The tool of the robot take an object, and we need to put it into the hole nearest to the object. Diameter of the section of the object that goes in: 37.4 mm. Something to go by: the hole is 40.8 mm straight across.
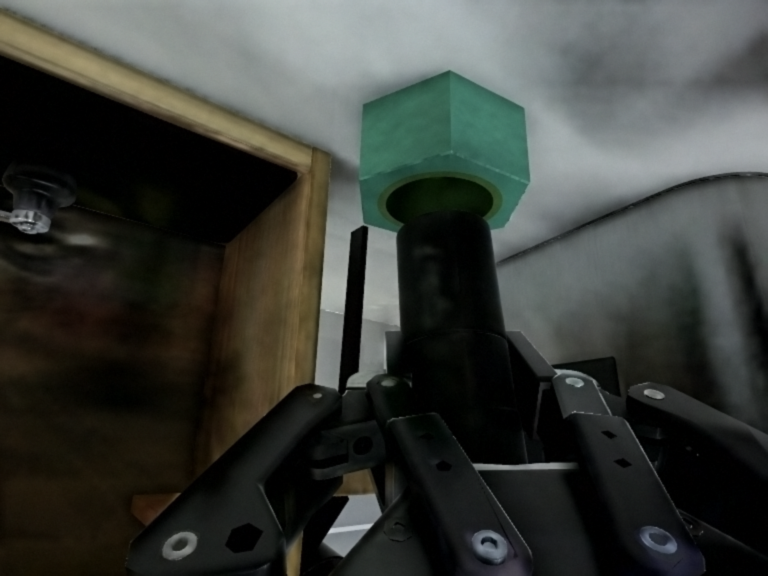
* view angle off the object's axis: 59°
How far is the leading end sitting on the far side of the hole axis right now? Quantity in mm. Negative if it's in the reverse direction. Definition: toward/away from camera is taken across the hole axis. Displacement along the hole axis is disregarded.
+10.3
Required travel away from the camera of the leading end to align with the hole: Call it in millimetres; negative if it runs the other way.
-10.3
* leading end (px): (442, 235)
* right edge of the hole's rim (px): (493, 204)
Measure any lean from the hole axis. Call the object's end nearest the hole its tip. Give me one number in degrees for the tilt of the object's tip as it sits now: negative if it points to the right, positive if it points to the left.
+4°
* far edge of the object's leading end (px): (443, 257)
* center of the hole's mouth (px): (438, 206)
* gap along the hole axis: 7.7 mm
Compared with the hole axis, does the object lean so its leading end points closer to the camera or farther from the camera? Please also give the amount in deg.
6° farther
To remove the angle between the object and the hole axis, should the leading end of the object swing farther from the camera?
no
